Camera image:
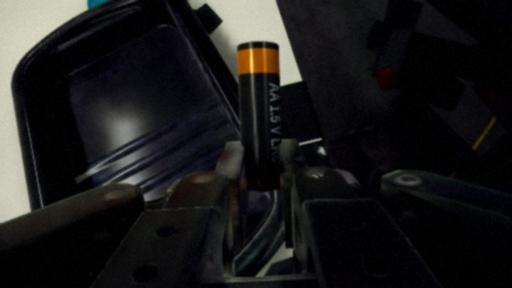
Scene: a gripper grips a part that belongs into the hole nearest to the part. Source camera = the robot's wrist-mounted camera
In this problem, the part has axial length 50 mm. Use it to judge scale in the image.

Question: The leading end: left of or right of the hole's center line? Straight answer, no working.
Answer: Left
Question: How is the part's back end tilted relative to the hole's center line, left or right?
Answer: Right
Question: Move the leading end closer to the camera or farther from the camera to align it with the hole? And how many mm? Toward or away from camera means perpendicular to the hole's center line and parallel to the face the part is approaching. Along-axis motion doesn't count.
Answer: 2 mm closer
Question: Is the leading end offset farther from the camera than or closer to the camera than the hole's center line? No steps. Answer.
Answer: Farther
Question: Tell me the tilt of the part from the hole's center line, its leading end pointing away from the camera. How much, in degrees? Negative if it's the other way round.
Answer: -2
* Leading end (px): (262, 191)
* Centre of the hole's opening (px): (295, 274)
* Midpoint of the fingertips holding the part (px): (261, 167)
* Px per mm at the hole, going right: 2.8
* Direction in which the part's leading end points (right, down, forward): [0.02, 1.00, 0.09]
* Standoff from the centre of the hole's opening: 33 mm
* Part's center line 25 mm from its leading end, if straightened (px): (241, 123)
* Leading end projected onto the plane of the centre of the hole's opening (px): (289, 272)
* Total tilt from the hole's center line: 17°
